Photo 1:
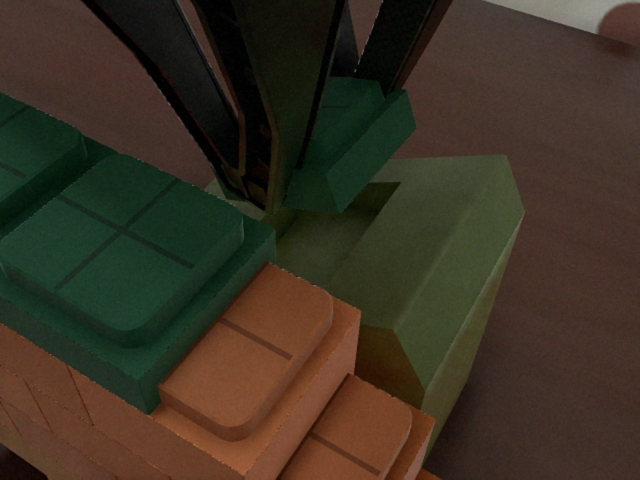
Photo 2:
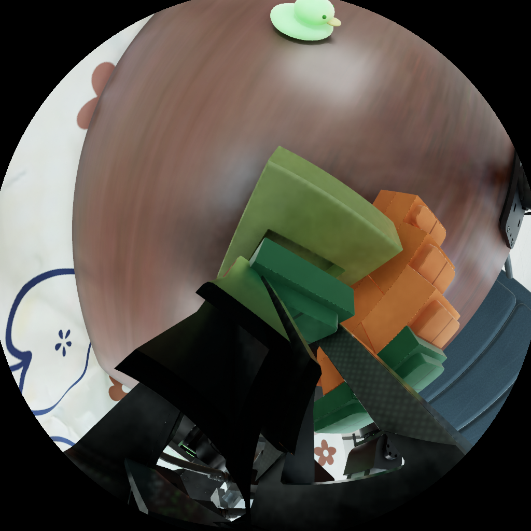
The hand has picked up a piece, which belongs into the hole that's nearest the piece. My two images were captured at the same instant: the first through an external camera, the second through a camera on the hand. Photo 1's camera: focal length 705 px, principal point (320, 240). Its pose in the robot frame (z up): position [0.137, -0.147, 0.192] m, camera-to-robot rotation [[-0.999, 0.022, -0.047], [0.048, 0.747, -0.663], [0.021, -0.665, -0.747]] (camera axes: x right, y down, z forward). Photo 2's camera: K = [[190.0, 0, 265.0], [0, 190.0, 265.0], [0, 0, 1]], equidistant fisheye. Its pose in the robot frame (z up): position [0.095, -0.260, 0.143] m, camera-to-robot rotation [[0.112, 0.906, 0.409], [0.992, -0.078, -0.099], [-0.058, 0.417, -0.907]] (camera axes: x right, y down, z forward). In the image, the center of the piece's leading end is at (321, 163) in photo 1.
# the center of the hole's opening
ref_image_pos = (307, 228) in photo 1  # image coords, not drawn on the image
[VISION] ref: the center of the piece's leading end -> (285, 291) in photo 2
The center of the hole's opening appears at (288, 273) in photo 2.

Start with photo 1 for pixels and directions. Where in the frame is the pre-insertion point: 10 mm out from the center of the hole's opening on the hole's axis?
(288, 194)

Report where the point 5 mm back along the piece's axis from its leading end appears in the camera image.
(313, 144)

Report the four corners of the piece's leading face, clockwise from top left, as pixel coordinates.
(225, 199), (306, 124), (417, 127), (340, 214)

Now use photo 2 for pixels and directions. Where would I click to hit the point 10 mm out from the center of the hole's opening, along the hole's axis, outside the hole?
(283, 292)

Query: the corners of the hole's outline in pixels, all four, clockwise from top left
(268, 228), (346, 270), (300, 302), (239, 274)

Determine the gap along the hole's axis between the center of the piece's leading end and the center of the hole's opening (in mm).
16

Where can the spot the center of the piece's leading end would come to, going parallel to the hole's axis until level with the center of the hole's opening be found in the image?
(293, 256)

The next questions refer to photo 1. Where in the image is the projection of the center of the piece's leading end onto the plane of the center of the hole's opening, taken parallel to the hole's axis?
(349, 219)

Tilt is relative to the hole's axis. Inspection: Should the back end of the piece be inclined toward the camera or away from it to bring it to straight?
The back end should be inclined 2.1° away from the camera.

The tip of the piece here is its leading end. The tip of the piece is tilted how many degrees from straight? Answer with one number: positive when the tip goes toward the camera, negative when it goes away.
-2.1°

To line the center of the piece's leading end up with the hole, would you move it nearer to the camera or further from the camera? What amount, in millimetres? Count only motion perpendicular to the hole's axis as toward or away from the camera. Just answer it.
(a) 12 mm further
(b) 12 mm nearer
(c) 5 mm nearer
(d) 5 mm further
d

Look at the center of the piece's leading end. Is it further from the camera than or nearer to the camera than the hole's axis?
nearer

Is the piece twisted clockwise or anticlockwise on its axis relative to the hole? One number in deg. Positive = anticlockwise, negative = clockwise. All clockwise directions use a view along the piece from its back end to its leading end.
-1.4

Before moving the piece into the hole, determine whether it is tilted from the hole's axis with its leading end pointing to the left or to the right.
left

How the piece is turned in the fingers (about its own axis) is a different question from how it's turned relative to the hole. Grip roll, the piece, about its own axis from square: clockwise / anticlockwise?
anticlockwise

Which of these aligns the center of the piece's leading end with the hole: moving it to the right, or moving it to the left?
left

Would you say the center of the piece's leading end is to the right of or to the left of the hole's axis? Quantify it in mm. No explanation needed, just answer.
9 mm right

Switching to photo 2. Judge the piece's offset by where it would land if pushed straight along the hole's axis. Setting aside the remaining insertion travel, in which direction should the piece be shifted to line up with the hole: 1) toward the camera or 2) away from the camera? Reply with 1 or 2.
2

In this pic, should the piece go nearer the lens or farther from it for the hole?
Farther
